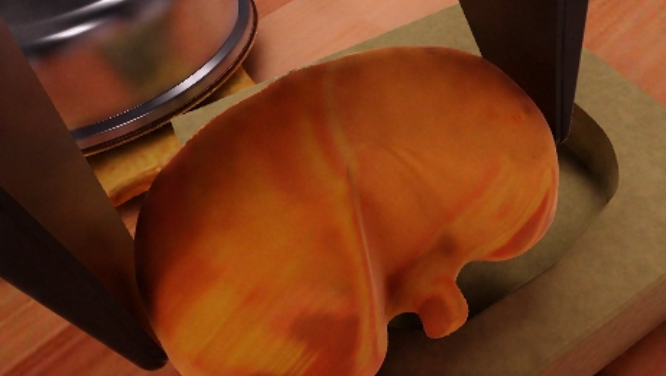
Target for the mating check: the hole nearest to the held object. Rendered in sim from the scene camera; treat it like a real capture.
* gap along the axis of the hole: 12.3 mm
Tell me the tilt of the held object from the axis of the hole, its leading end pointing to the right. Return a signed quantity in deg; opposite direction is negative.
1
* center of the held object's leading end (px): (369,222)
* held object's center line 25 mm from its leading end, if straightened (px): (337,114)
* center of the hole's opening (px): (462,180)
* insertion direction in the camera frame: [0.05, 0.70, 0.71]
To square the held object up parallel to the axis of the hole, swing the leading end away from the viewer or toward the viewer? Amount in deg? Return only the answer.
away, 2°
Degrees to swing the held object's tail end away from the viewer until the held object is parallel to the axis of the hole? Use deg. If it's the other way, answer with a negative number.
-2
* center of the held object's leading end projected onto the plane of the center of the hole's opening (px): (380,261)
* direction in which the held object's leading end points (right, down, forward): [0.08, 0.72, 0.69]
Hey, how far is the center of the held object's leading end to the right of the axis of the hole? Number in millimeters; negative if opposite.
-17.7
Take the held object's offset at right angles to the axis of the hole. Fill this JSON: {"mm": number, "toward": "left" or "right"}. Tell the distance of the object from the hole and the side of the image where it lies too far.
{"mm": 17.7, "toward": "left"}
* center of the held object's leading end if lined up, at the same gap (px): (459,138)
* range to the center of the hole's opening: 11.2 cm
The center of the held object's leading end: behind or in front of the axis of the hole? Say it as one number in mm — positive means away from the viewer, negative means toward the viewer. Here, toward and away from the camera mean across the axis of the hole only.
-14.7
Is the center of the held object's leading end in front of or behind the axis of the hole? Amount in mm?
in front, 14.7 mm
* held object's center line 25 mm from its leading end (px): (333,110)
